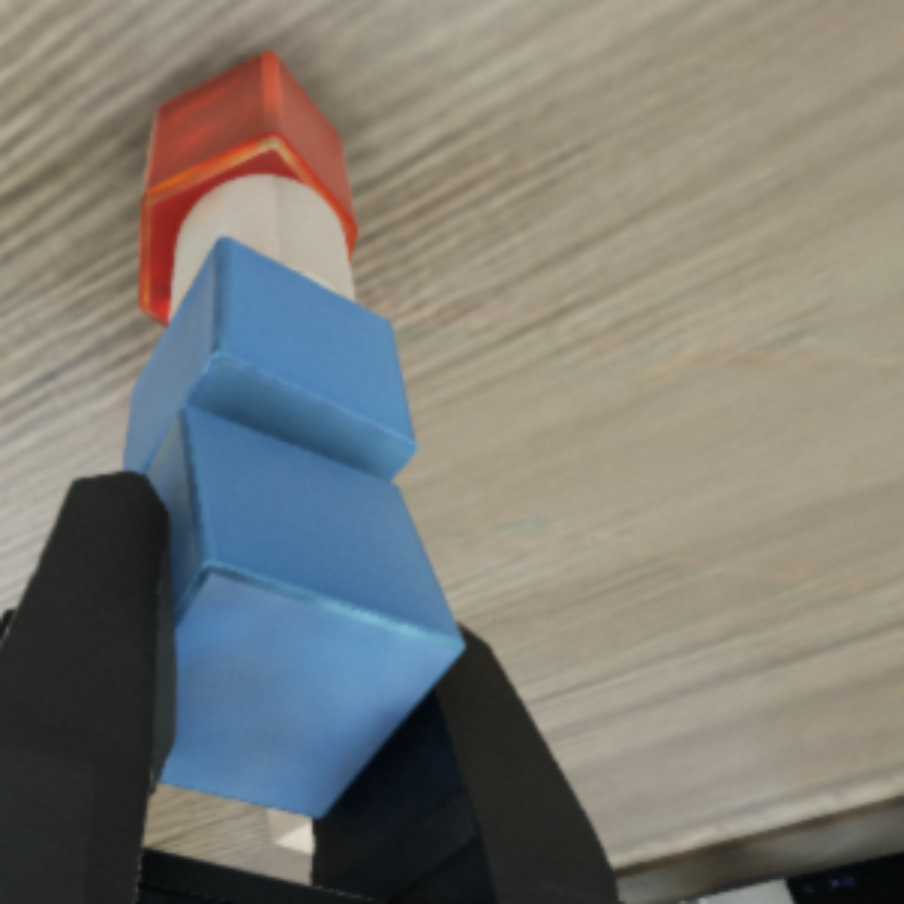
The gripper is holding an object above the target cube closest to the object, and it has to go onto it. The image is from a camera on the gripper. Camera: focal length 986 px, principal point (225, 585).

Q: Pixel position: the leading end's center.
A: (239, 538)
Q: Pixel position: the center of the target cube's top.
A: (261, 486)
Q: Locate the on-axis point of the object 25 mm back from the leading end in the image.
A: (267, 682)
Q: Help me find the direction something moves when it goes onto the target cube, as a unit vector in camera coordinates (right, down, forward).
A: [0.01, -0.71, 0.70]
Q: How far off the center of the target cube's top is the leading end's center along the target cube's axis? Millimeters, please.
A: 5.8 mm
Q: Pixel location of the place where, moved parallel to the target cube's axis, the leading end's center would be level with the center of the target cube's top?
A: (239, 507)
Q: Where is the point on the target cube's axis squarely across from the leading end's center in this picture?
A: (262, 517)
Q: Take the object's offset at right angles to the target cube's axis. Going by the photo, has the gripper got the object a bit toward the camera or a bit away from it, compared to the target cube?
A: A bit away from the camera, 3.5 mm.
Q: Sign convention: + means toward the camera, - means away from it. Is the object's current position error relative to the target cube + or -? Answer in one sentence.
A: The error is -.
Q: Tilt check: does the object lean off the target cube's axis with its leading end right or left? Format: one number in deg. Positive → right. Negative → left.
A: -7
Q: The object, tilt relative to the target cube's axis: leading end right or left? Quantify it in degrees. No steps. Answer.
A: Left, 7 deg
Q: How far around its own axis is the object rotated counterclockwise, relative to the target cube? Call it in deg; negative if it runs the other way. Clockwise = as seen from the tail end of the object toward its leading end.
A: 1
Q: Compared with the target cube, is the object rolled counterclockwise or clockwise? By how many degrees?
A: Counterclockwise, 1 deg
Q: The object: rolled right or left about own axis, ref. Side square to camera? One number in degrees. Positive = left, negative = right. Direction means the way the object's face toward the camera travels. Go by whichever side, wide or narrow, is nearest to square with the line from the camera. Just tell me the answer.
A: -36
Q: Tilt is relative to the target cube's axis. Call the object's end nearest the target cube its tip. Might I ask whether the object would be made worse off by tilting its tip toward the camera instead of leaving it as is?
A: No
